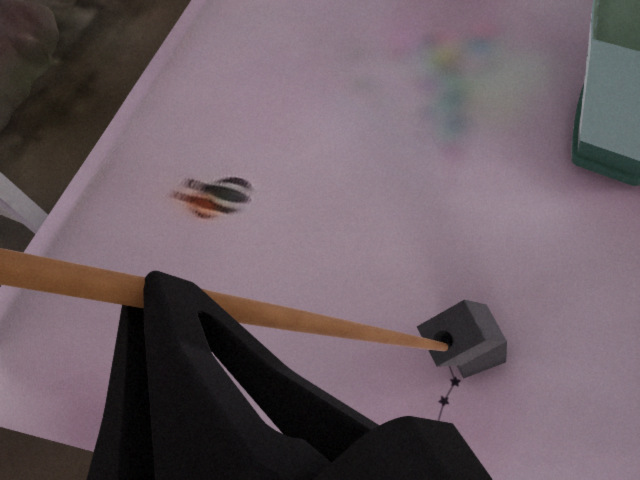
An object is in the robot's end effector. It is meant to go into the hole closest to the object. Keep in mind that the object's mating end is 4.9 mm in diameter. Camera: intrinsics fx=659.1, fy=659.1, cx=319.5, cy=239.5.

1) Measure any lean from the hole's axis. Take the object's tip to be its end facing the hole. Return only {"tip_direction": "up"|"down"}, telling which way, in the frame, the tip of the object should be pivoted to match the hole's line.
{"tip_direction": "up"}
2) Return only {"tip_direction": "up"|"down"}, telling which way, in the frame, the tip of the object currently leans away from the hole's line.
{"tip_direction": "down"}
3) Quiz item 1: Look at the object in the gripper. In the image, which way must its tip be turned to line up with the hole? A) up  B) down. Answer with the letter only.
A
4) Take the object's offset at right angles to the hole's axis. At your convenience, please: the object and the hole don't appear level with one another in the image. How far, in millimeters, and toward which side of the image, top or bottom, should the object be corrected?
Toward the top, 3.2 mm
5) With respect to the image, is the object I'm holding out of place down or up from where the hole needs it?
down
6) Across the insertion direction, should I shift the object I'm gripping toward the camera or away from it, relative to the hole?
I should shift it away from the camera.
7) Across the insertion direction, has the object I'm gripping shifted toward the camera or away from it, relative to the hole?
It has shifted toward the camera.
